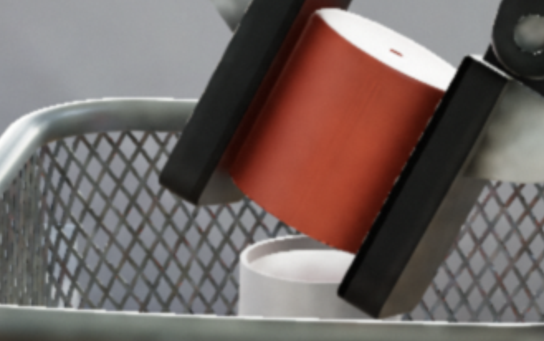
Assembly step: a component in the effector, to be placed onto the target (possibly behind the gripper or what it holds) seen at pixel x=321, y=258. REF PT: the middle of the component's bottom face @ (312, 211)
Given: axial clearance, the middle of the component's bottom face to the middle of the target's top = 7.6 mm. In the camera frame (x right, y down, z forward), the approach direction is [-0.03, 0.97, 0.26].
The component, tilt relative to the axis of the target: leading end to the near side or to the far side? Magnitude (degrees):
Near side, 1 degree
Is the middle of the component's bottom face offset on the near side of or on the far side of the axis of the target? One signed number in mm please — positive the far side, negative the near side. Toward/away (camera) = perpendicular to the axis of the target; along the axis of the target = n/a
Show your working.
Leading end at (312, 211), target at (321, 258)
Gap along the axis ≈ 7.6 mm
Pushed straight on, it lands at (310, 263)
Its miss has a component of 5.1 px to the near side
Scale that way ≈ 2.12 px/mm
Offset = 5.1 / 2.12 = 2.4 mm
Answer: -2.4
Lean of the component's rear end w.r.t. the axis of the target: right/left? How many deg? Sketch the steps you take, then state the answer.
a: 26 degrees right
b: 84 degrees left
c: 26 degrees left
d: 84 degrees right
Leading end at (312, 211)
20 mm back along its center line: (377, 88)
If it were straight, that would be at (315, 73)
The difference has a component of 62.9 px right
At about 7.18 px/mm, that's 62.9 / 7.18 = 8.8 mm
Its rear end leans asin(8.8 / 20) = 26° that way, so its leading end points left
Answer: a
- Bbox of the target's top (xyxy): [240, 234, 401, 283]
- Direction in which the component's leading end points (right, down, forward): [-0.46, 0.86, 0.21]
